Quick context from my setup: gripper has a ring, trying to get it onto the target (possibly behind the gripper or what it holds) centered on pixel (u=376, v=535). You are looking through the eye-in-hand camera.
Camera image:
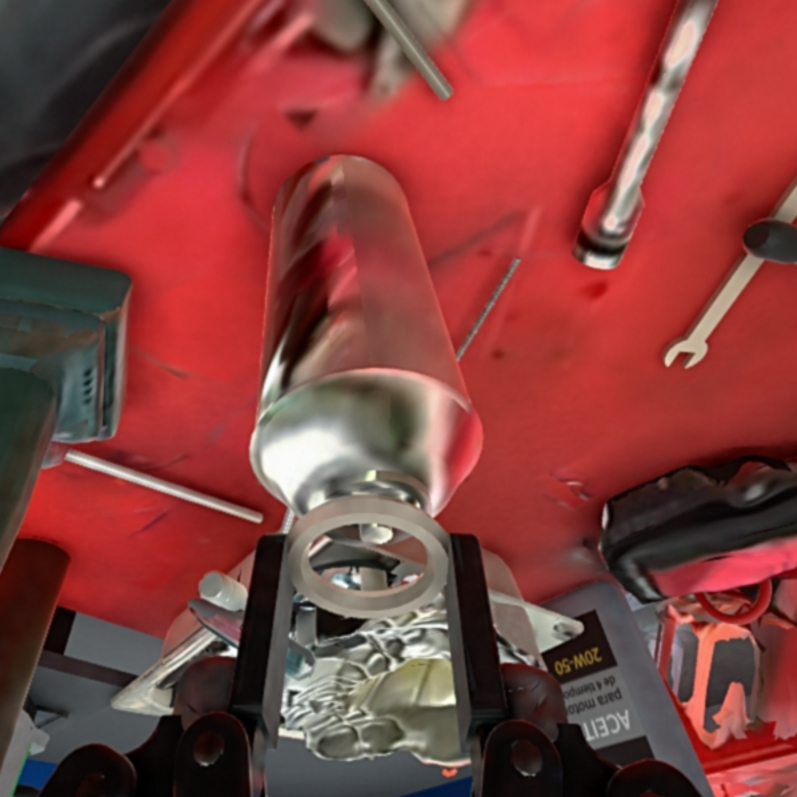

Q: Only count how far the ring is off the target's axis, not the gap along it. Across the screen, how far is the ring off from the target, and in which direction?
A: 2.5 mm to the left
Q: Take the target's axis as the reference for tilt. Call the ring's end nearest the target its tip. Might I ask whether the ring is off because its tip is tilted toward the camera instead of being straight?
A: No
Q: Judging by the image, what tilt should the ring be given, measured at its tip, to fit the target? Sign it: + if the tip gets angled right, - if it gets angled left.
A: -5°
